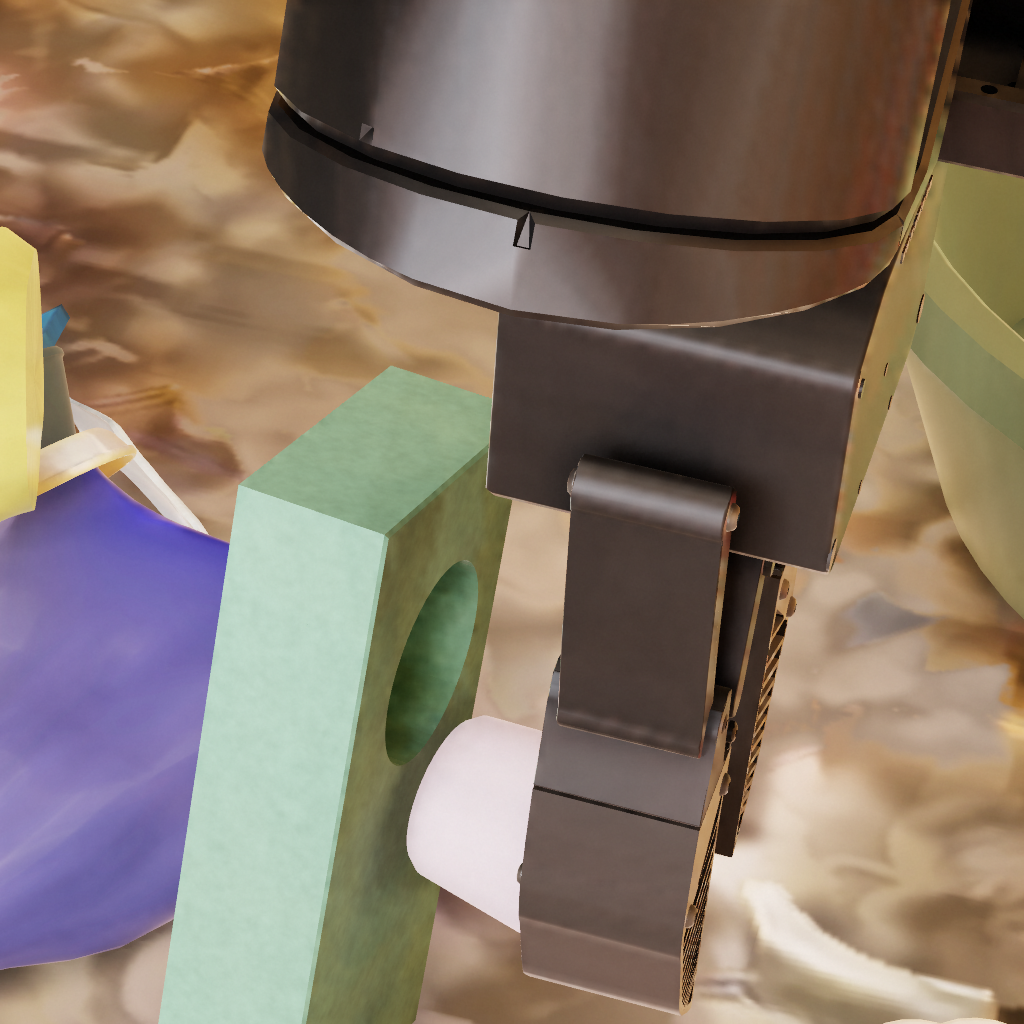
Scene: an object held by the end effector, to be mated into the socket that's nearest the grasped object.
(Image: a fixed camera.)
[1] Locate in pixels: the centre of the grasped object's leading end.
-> (445, 791)

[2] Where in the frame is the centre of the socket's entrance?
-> (432, 663)

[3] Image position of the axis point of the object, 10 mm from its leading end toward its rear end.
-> (494, 812)

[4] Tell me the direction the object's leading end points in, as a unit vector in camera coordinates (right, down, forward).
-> [-0.87, -0.34, 0.34]

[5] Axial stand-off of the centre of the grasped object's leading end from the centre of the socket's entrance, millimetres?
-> 5 mm

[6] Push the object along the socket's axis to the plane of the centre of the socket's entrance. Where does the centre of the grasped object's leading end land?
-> (418, 781)

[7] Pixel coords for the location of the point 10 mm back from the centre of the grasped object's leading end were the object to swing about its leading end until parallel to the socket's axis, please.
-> (497, 810)

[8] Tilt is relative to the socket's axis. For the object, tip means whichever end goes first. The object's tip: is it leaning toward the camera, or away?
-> away

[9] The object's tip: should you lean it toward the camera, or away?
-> toward

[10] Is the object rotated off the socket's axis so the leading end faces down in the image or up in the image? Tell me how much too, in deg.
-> 3° up

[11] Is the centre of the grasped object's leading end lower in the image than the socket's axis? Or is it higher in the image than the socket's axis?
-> Lower

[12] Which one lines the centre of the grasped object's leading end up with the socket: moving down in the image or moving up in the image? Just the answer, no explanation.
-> Up

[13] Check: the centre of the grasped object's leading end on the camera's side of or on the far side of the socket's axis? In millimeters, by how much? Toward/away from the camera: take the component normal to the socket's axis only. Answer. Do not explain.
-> 16 mm to the far side

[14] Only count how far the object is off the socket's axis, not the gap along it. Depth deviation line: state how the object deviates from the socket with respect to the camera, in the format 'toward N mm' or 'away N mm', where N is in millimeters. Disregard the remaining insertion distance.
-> away 16 mm
